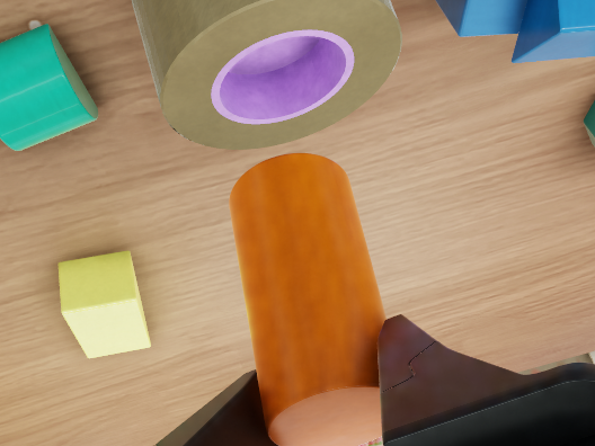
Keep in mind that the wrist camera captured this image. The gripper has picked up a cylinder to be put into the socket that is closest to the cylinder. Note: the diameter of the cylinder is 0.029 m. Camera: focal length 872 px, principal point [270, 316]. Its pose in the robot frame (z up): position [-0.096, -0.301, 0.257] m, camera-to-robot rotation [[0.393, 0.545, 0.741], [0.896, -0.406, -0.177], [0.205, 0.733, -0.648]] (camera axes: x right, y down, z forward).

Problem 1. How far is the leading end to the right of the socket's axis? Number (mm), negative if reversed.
-7.3
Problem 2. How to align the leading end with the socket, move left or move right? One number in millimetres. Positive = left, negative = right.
-7.3
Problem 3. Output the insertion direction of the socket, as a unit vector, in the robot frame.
[-0.36, 0.07, -0.93]
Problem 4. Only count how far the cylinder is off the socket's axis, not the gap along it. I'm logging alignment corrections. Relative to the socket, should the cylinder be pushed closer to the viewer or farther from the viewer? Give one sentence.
It should be pushed farther from the viewer.
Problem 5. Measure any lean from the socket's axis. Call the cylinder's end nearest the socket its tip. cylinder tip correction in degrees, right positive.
-4
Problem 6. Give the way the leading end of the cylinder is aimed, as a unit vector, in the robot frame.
[-0.11, 0.11, -0.99]
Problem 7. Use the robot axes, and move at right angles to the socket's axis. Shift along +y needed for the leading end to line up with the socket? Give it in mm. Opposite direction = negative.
6.4
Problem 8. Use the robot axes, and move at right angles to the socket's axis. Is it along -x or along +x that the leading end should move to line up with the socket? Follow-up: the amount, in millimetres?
+x, 7.0 mm
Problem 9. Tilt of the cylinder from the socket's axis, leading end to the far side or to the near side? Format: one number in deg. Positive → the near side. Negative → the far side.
-14
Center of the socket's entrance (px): [283, 80]
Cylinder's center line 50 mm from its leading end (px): [329, 378]
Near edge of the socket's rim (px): [271, 42]
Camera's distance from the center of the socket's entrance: 23.1 cm
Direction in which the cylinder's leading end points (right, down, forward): [-0.15, -0.83, 0.54]
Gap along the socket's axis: 34.3 mm
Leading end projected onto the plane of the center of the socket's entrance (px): [251, 76]
